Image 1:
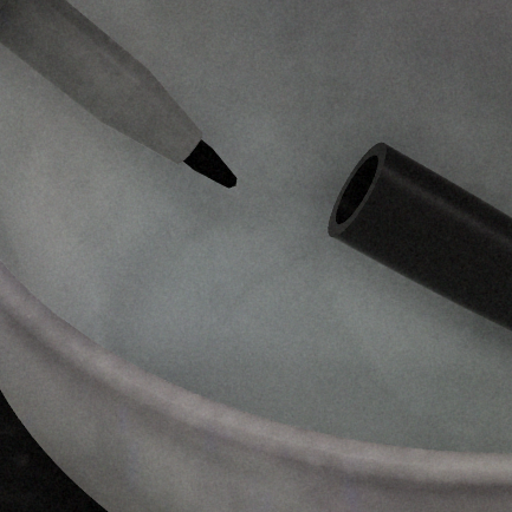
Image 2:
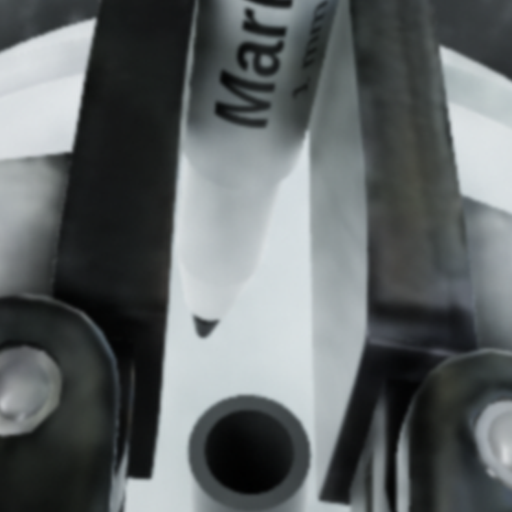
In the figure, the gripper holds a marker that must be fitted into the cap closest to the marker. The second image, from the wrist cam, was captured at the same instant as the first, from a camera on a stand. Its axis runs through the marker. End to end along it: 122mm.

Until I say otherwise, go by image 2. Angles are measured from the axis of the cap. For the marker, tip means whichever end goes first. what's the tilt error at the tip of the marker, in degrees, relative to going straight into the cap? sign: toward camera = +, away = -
-7.5°

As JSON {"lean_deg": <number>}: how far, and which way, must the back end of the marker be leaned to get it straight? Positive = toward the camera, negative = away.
{"lean_deg": -7.5}
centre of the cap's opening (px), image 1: x=356, y=189
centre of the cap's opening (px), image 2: x=249, y=451

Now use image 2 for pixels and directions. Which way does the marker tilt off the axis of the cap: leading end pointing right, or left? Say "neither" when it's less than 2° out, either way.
left

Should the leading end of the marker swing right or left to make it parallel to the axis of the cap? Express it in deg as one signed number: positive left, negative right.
-6.4
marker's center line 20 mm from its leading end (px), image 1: x=104, y=79
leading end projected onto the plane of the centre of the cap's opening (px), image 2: x=205, y=408
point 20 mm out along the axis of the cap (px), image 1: x=213, y=108
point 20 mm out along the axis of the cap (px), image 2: x=249, y=334
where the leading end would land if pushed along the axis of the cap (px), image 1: x=331, y=238
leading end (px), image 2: x=203, y=333
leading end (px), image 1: x=236, y=185

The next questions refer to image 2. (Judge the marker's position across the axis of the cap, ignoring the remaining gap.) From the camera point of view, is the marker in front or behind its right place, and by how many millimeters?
Behind, 4.8 mm

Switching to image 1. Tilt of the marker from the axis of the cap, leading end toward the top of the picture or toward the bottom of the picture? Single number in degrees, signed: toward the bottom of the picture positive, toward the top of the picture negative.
9.8

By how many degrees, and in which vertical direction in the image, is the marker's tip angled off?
9.8° down

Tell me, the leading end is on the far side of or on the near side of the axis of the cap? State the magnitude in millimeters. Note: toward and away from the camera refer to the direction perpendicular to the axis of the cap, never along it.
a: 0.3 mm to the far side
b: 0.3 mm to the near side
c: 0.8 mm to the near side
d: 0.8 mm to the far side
c
